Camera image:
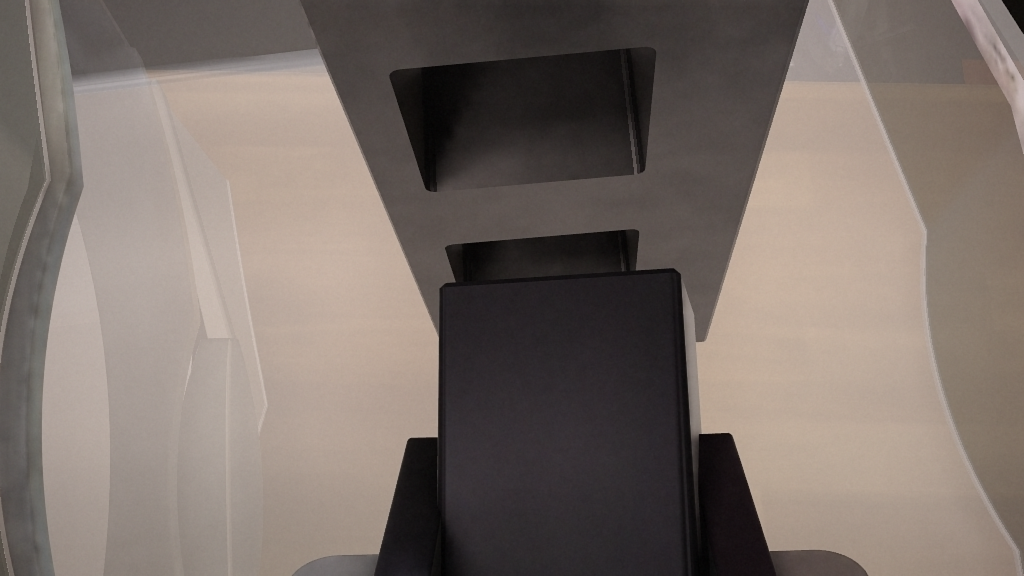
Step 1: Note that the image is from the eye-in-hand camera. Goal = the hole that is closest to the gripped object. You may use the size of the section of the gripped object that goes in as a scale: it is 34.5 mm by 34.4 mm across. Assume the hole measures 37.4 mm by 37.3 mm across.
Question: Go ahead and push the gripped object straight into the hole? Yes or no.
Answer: No. Tilt the gripped object's rear end 3° right and 10° towards the camera, pivoting on its leading end. Turn it 9° clockwise, as seen from its rear end. Move the gripped object 0.49 cm left and 0.78 cm towards the camera. Then guide it straight in.

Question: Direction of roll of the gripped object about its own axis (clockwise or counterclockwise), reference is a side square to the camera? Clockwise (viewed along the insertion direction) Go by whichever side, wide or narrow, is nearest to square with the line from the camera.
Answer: Counterclockwise

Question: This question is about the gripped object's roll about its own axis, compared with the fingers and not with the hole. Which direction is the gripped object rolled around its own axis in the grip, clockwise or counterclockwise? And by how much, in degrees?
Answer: 10° counterclockwise

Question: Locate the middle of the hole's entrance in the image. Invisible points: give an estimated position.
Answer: (529,127)

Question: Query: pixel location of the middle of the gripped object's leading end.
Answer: (575,297)

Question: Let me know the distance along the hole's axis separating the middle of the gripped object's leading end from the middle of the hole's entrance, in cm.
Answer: 2.57

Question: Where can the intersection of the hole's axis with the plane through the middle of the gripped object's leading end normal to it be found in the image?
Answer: (540,281)

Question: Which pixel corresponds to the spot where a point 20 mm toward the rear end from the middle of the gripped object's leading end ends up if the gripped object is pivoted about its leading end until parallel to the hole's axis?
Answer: (586,426)

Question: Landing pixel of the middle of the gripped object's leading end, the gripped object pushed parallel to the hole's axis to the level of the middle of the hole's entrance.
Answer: (562,149)
